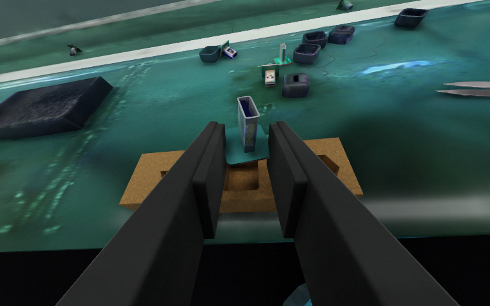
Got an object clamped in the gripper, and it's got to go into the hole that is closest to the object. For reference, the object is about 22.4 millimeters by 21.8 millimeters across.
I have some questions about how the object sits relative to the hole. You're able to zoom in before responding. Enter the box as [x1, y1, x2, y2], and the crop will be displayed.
[170, 60, 330, 220]
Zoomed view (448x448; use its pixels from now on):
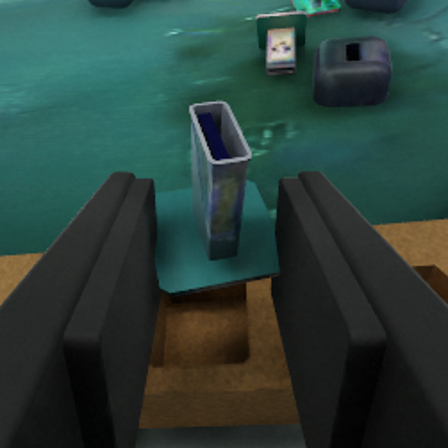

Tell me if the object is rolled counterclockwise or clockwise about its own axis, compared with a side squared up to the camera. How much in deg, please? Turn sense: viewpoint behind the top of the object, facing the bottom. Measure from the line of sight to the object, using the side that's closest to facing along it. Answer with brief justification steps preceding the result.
Across its bottom, its midline runs from (151,250) to (269,229)
Square to the camera, that would run from (150,236) to (273,241)
So it's rolled about 16° counterclockwise
Final answer: Counterclockwise, 16 degrees

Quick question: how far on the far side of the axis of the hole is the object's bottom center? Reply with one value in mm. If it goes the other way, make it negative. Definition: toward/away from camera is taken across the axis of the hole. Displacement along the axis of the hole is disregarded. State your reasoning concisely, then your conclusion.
Bottom at (211,239), hole at (199,317)
Gap along the axis ≈ 30.3 mm
Pushed straight in, it lands at (230,316)
Its miss has a component of 7.9 px closer to the camera
Scale that way ≈ 3.77 px/mm
Offset = 7.9 / 3.77 = 2.1 mm
Final answer: -2.1

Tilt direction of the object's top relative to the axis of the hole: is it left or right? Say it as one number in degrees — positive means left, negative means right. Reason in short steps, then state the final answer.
Bottom at (211,239)
20 mm back along its center line: (215,147)
If it were straight, that would be at (191,154)
The difference has a component of 25.1 px right
At about 7.08 px/mm, that's 25.1 / 7.08 = 3.5 mm
Its top leans asin(3.5 / 20) = 10° that way, so its bottom points left
Final answer: -10

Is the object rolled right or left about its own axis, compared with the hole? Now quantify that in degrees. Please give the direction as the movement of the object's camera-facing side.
Right, 15 degrees

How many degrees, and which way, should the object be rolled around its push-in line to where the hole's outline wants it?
15° clockwise.

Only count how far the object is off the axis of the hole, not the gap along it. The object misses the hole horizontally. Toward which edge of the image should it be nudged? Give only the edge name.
left

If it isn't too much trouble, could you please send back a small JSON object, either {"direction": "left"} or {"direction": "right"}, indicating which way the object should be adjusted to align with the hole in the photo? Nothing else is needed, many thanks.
{"direction": "left"}

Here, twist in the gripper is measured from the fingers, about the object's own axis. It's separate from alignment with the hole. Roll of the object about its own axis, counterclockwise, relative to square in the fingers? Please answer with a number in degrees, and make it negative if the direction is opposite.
14
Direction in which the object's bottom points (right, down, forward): [-0.02, 0.61, 0.79]
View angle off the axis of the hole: 28 degrees
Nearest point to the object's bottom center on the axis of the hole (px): (171,242)
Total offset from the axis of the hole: 7.4 mm
